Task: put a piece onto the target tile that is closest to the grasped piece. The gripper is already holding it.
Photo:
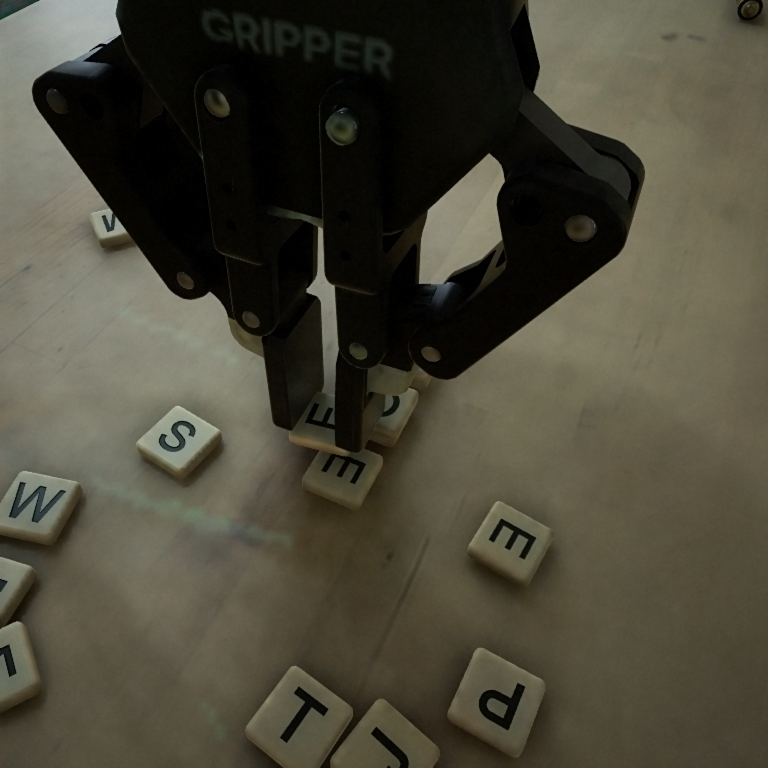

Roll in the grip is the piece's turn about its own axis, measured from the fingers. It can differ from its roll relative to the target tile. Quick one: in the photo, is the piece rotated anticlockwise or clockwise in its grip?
It's rotated anticlockwise in its grip.
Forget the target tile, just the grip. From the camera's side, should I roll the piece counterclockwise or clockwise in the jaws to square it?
clockwise
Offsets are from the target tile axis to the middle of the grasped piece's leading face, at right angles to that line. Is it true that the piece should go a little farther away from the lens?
No
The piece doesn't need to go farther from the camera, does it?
No, it doesn't.
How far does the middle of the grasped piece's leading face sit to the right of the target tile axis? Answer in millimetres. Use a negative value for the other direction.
-4
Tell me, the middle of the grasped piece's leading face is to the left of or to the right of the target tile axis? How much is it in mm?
4 mm left
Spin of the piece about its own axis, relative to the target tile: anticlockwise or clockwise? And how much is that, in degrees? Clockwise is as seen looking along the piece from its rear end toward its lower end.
8 degrees anticlockwise
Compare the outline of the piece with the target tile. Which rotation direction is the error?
Counterclockwise
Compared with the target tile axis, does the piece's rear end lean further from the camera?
Yes
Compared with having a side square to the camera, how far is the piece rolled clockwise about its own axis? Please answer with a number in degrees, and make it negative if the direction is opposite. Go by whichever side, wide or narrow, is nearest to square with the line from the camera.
22
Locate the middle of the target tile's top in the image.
(343, 467)
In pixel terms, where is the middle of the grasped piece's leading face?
(328, 426)
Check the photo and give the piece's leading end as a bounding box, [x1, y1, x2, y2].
[288, 397, 367, 458]
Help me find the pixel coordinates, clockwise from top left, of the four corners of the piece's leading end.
(310, 397), (367, 410), (348, 458), (288, 442)
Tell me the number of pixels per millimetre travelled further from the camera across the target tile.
2.8
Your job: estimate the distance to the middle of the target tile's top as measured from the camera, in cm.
20.9 cm
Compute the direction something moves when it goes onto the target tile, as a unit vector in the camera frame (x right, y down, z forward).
[-0.04, 0.64, 0.77]
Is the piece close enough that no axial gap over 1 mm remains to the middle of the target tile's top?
No
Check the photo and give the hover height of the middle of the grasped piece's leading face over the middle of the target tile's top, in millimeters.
5
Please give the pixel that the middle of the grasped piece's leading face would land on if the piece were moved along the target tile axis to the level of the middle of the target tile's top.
(329, 435)
